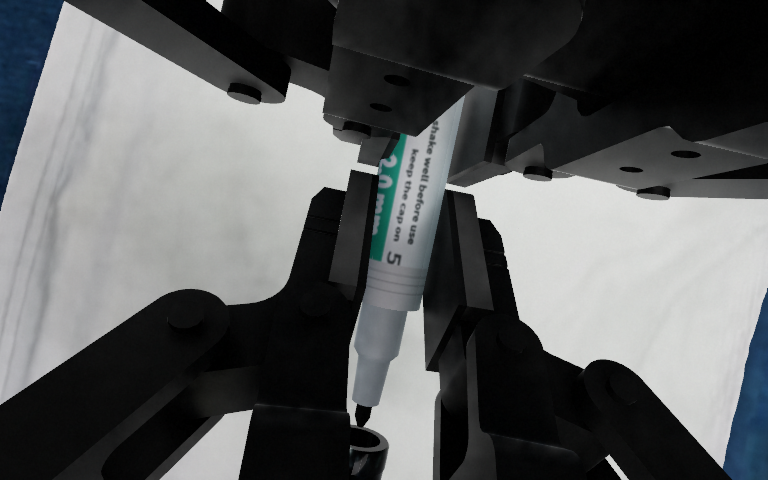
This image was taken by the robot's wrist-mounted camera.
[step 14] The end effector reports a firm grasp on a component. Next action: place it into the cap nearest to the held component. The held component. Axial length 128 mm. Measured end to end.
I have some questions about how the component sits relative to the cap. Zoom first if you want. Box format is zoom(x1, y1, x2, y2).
zoom(290, 310, 460, 480)
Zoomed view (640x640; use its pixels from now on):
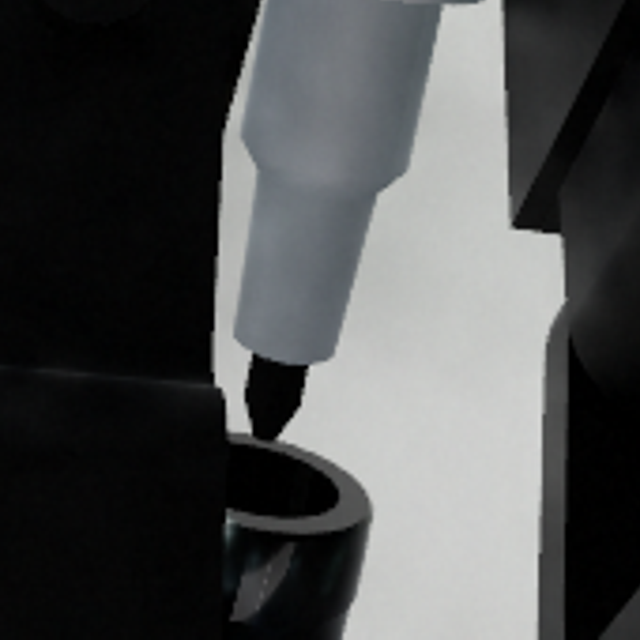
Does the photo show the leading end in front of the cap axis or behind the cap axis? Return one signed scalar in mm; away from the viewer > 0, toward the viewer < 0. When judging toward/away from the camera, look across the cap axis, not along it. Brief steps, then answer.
Leading end at (264, 437), cap at (253, 478)
Gap along the axis ≈ 3.3 mm
Pushed straight in, it lands at (253, 488)
Its miss has a component of 9.6 px toward the viewer
Scale that way ≈ 5.93 px/mm
Offset = 9.6 / 5.93 = 1.6 mm
Answer: -1.6
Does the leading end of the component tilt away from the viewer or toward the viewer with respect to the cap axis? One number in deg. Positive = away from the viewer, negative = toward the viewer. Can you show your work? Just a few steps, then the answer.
Leading end at (264, 437)
20 mm back along its center line: (325, 142)
If it were straight, that would be at (327, 135)
The difference has a component of 5.8 px toward the viewer
At about 2.99 px/mm, that's 5.8 / 2.99 = 1.9 mm
Its rear end leans asin(1.9 / 20) = 5° that way, so its leading end points away from the viewer
Answer: +5
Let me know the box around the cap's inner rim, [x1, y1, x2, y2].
[168, 441, 338, 518]
